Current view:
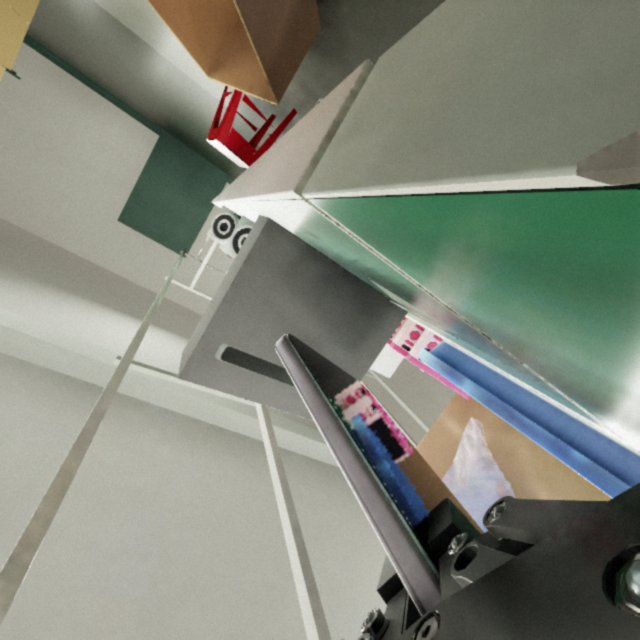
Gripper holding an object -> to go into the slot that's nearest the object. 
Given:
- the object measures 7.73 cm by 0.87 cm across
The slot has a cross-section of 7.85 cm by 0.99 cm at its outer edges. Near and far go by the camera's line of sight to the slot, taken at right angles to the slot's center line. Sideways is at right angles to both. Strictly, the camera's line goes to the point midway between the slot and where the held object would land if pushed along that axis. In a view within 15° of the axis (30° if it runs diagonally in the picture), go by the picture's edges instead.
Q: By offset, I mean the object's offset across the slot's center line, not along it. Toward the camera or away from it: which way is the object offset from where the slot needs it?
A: Toward
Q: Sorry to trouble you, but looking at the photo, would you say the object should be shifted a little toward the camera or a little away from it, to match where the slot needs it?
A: away
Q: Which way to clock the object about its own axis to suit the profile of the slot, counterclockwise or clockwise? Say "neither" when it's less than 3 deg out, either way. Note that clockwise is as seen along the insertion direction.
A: Counterclockwise
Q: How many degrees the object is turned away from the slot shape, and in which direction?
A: 11° clockwise
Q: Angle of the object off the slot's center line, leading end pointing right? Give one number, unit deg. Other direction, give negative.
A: -2
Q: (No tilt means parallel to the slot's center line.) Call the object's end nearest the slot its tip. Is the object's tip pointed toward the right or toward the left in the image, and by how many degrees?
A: Toward the left, 2°
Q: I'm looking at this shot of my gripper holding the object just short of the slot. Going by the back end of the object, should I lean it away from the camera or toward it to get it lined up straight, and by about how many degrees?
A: Toward the camera, 12°
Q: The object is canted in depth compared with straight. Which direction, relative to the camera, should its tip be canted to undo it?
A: Away from the camera
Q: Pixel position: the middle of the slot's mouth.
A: (279, 373)
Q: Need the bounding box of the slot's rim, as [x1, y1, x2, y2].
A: [219, 345, 329, 396]
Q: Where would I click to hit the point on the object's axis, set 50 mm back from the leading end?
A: (375, 438)
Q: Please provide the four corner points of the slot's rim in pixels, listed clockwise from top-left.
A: (227, 345), (329, 385), (322, 396), (219, 359)
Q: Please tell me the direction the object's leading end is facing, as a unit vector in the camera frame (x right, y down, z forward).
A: [-0.43, -0.50, 0.75]
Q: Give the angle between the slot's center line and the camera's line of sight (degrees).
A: 34 deg
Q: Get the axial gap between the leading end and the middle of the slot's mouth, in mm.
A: 30.8 mm
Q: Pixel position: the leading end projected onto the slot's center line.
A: (291, 402)
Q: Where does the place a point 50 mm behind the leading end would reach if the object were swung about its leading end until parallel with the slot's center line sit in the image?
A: (366, 427)
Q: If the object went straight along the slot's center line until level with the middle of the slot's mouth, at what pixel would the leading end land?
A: (306, 340)
